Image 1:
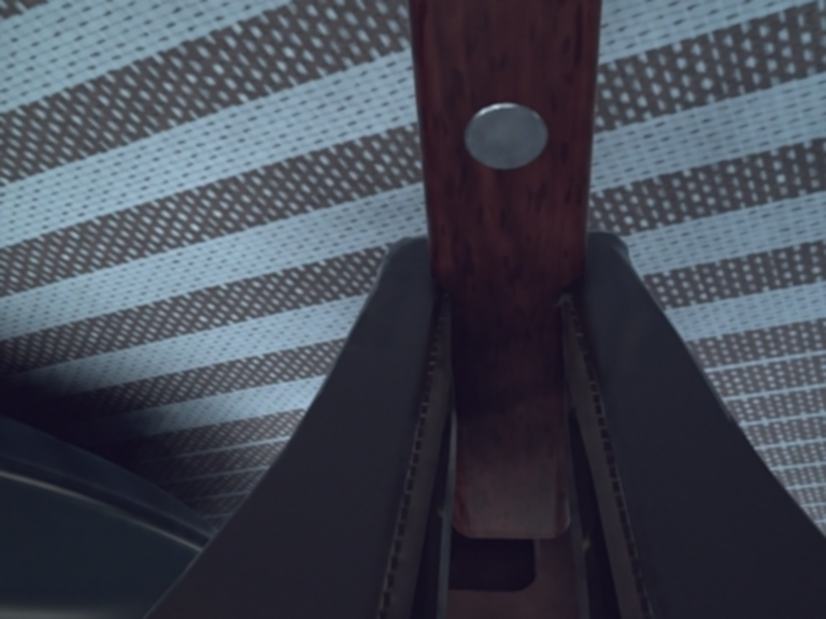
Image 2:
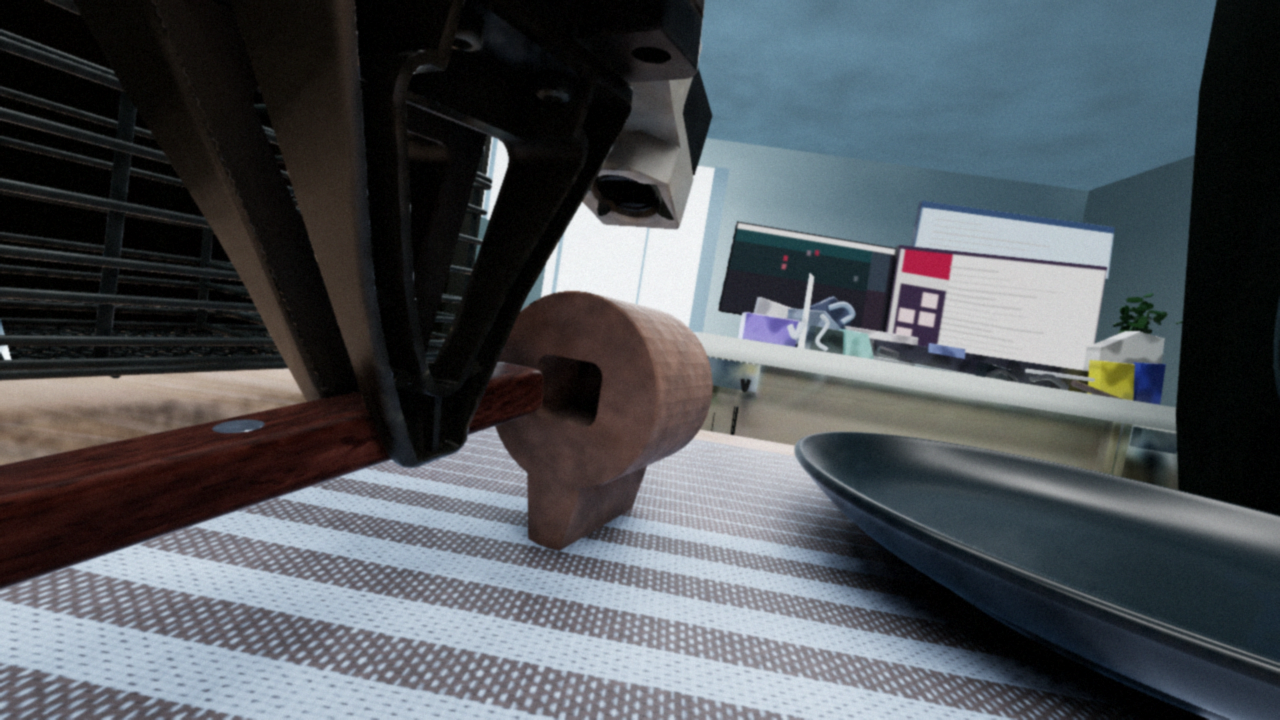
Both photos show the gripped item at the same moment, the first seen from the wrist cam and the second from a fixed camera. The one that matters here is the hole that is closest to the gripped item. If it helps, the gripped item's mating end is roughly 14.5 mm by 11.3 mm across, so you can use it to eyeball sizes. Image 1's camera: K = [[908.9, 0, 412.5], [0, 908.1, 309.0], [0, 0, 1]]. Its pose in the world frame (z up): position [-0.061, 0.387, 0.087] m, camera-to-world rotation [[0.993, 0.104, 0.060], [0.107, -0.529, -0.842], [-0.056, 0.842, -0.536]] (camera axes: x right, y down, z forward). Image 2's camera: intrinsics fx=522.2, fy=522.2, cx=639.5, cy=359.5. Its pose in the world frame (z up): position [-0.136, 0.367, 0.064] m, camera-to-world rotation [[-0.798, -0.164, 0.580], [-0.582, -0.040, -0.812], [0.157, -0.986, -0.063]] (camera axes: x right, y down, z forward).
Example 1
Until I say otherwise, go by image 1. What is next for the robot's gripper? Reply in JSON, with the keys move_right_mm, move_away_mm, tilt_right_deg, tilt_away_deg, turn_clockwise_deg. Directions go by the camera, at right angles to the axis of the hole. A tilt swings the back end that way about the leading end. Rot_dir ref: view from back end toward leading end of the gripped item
{"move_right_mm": -6.1, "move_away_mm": 0.9, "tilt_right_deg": 0, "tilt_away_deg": -8, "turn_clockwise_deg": 1}
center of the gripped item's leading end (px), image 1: (510, 505)
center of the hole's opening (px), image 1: (464, 528)
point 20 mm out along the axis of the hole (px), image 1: (458, 470)
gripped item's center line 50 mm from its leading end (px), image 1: (506, 216)
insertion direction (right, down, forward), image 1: [0.09, 0.54, 0.84]
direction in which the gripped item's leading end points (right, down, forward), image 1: [0.09, 0.65, 0.76]
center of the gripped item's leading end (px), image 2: (522, 385)
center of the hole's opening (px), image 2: (565, 390)
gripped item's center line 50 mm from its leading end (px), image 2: (327, 438)
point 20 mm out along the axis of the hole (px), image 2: (517, 394)
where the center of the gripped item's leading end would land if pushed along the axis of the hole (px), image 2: (546, 383)
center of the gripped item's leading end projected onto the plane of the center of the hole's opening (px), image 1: (509, 532)
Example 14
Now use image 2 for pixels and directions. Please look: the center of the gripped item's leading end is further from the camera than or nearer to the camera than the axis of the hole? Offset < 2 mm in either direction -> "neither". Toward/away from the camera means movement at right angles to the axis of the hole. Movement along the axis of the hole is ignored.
further
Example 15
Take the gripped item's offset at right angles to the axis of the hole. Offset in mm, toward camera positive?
-5.8 mm
